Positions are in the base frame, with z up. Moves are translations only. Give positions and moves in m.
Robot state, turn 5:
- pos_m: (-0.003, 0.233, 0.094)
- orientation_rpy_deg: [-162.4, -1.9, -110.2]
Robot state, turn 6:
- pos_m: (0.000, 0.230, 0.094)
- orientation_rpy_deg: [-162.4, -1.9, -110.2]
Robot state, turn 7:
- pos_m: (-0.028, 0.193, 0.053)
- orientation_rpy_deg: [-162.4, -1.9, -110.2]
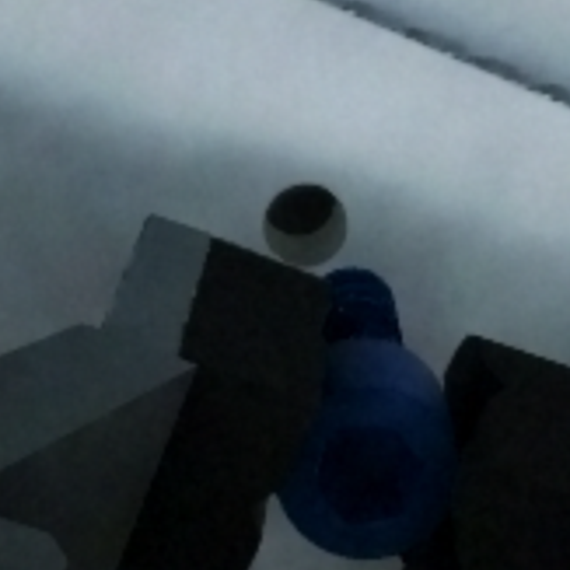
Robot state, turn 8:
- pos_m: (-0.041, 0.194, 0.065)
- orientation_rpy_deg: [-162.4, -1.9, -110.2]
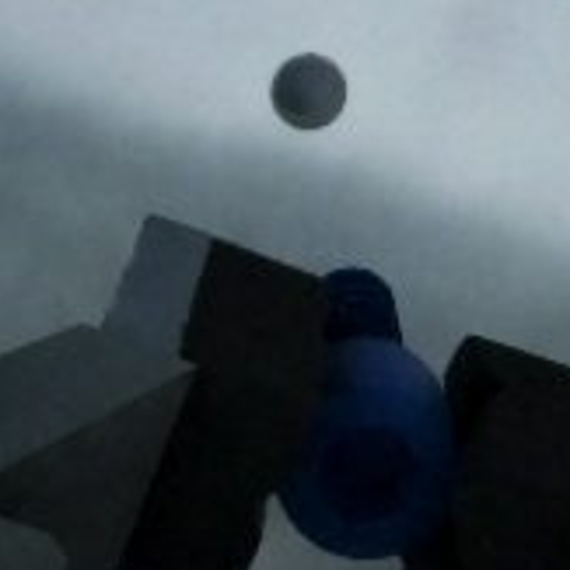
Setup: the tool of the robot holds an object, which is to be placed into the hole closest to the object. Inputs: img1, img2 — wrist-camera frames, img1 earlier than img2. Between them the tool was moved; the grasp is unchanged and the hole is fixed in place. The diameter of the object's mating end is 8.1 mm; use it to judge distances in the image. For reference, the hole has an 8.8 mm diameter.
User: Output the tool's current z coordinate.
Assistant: 0.065
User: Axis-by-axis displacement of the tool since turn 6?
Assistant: (-0.041, -0.036, -0.029)
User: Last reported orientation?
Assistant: [-162.4, -1.9, -110.2]
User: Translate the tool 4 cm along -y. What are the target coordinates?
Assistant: (-0.041, 0.154, 0.065)
